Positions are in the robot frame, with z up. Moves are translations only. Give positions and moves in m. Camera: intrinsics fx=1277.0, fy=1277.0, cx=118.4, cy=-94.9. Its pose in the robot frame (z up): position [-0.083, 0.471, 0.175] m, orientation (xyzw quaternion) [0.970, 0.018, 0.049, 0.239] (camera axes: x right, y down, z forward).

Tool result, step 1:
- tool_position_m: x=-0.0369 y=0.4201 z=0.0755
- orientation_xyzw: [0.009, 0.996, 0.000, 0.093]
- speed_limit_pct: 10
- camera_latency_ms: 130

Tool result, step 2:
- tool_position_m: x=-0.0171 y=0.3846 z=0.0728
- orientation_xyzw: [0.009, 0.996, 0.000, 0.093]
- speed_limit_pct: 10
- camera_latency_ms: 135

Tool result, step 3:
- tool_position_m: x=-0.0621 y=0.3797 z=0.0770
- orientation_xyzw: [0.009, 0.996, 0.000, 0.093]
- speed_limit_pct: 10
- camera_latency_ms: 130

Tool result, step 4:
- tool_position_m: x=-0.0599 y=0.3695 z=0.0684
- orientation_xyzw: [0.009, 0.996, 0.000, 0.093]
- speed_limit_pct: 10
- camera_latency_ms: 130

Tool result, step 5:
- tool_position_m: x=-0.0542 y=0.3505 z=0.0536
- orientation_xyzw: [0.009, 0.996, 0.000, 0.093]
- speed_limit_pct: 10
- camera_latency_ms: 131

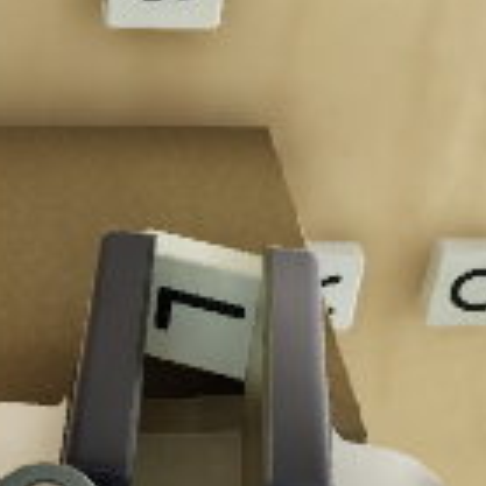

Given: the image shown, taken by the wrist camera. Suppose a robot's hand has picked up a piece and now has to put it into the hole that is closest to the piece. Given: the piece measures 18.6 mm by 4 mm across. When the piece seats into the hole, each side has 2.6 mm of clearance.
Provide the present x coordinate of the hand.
-0.0542 m
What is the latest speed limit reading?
10%
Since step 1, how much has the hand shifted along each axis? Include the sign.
x=-0.0173 y=-0.0696 z=-0.0219
